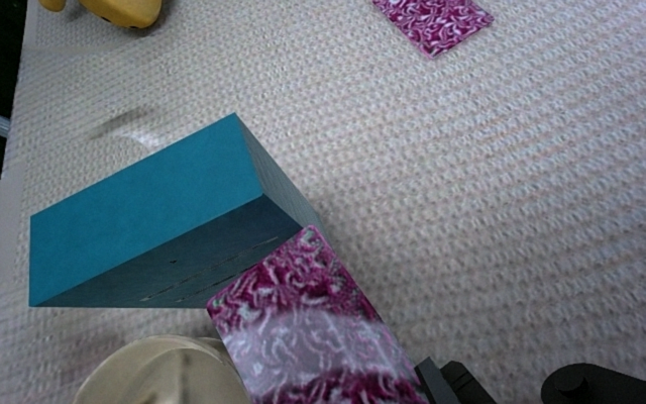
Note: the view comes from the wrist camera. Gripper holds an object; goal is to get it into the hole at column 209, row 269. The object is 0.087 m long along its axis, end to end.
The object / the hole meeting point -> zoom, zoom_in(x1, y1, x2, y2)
zoom_in(70, 54, 420, 404)
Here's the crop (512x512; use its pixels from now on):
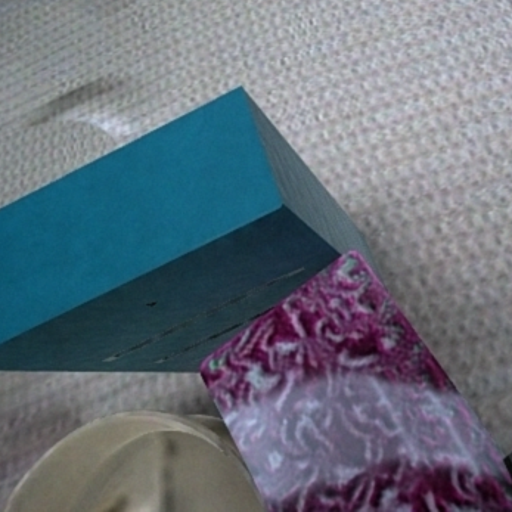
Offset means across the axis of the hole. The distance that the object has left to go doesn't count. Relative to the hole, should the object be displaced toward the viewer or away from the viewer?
Away from the viewer
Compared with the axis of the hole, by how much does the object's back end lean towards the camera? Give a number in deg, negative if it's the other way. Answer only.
4
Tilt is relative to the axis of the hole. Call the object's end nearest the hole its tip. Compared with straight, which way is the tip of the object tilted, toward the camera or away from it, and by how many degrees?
Away from the camera, 4°
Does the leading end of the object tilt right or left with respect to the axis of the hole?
Left
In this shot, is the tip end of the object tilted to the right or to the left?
It's tilted to the left.
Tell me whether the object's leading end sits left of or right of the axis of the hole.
Right
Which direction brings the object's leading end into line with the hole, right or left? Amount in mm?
Left, 19.7 mm
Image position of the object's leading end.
x=275, y=306
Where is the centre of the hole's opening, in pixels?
x=204, y=315
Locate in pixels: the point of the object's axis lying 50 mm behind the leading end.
x=373, y=470
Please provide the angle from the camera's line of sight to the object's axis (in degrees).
71 degrees
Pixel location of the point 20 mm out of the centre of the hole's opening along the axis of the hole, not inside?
x=220, y=383
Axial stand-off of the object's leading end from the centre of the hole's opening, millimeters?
5.7 mm
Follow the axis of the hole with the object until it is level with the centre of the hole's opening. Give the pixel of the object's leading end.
x=270, y=288
